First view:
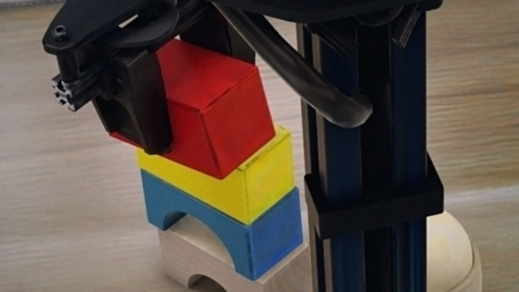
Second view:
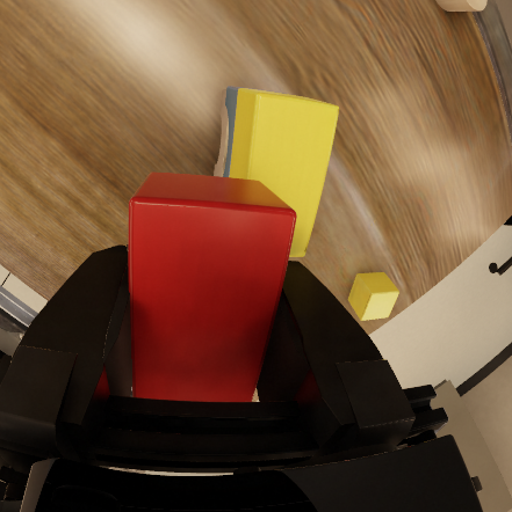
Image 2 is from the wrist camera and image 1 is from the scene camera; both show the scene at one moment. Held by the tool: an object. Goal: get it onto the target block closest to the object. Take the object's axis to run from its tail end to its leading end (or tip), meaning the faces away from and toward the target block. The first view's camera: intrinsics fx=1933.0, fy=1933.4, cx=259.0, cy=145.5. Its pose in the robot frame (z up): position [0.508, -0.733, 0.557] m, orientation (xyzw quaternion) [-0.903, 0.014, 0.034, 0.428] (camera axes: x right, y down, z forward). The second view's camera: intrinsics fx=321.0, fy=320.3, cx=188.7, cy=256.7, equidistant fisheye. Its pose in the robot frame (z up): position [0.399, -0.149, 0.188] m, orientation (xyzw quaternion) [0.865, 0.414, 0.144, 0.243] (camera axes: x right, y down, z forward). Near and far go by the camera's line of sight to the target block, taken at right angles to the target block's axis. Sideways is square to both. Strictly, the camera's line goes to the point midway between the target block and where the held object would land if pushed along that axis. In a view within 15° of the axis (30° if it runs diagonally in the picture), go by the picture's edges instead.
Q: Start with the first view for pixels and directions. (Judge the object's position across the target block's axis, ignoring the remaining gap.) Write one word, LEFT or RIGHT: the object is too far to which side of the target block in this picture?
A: LEFT
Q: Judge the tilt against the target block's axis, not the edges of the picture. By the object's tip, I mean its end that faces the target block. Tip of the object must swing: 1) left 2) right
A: 1
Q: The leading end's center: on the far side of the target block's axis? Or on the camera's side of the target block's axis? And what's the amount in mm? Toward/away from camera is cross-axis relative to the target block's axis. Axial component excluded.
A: Camera's side, 38.0 mm
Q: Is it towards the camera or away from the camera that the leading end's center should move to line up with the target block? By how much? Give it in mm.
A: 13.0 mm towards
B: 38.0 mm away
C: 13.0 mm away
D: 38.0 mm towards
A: B
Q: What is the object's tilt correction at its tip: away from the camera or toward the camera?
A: The tip needs 5° away from the camera.
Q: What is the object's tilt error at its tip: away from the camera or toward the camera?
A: The tip is off by 5° toward the camera.
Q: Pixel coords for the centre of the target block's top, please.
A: (210, 120)
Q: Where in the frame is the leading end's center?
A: (192, 135)
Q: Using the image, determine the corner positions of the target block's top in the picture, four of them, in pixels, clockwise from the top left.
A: (129, 111), (181, 74), (294, 130), (242, 170)
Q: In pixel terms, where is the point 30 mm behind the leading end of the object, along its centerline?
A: (172, 69)
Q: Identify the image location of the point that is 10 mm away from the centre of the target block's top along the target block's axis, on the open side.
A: (208, 100)
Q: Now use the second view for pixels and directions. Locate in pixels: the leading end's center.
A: (196, 278)
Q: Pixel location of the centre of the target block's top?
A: (287, 185)
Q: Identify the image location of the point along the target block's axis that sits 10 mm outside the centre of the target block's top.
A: (296, 195)
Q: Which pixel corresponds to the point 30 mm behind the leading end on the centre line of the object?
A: (200, 341)
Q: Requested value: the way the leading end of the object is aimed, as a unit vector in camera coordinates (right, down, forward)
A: [-0.01, -0.40, 0.92]
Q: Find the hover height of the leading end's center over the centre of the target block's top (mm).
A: 23.9 mm
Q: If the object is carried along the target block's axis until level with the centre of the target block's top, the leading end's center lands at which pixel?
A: (192, 238)
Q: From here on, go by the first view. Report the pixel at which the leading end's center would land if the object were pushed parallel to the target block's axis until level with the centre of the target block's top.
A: (198, 185)
